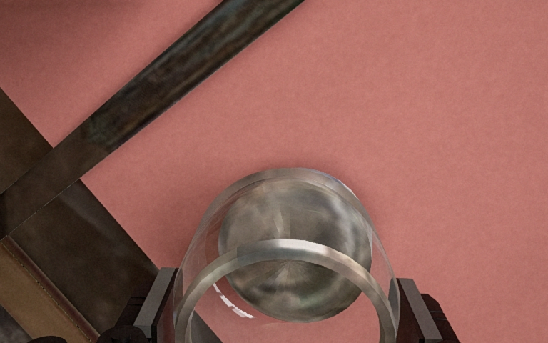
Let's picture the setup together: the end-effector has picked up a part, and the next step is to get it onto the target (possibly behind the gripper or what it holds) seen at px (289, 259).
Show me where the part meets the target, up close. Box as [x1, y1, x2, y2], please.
[120, 93, 370, 343]
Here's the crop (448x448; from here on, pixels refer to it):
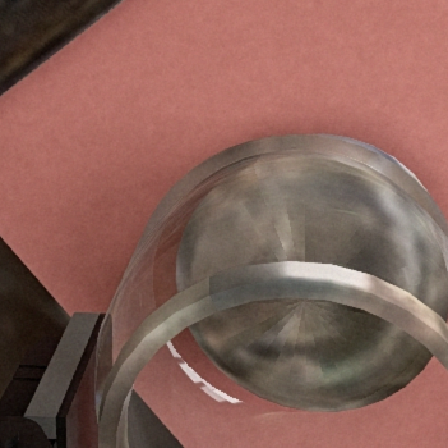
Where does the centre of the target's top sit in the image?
(303, 299)
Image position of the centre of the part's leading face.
(297, 286)
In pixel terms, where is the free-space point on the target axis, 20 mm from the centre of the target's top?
(287, 339)
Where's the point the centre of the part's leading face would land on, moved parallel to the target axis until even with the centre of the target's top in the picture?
(303, 271)
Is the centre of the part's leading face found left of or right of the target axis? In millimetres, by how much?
left, 3 mm
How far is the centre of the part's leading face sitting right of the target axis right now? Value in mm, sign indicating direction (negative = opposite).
-3
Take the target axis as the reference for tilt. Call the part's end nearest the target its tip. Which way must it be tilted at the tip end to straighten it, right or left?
right
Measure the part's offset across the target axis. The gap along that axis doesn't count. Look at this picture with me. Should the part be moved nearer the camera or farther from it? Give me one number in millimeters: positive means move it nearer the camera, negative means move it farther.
-7 mm
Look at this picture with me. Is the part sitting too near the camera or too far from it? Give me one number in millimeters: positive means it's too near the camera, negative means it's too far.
+7 mm
